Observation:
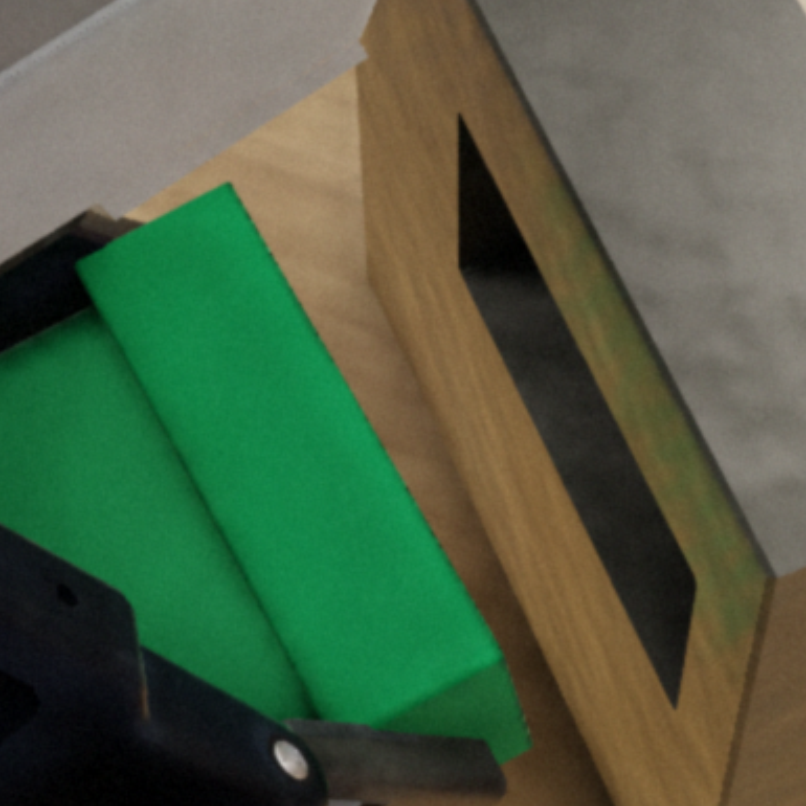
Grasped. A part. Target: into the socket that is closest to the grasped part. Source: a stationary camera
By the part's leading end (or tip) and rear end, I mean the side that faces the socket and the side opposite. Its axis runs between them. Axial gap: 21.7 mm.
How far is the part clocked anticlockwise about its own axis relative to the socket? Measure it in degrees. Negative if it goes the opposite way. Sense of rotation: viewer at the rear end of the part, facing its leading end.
-3

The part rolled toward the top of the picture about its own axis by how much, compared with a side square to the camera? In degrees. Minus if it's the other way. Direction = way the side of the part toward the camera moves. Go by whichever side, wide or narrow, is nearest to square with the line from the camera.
25

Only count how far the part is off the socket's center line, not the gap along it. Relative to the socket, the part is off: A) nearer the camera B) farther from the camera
A

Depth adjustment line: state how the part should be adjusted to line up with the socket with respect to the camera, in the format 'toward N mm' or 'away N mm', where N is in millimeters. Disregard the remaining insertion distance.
away 1.6 mm

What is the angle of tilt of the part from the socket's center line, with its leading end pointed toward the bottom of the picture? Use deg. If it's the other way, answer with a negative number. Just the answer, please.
-9

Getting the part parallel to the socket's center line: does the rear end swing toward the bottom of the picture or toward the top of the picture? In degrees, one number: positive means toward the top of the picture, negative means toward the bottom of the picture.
9

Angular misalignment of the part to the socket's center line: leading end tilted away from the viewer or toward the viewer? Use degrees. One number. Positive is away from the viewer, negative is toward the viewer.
-6

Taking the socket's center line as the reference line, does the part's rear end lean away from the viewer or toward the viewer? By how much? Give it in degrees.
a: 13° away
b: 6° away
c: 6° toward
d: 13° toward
b
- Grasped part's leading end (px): [382, 465]
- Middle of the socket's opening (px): [567, 411]
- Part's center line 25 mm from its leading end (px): [177, 575]
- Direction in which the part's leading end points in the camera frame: [0.87, -0.48, 0.12]
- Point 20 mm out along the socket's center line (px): [398, 470]
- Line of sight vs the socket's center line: 77°
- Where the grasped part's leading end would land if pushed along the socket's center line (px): [566, 400]
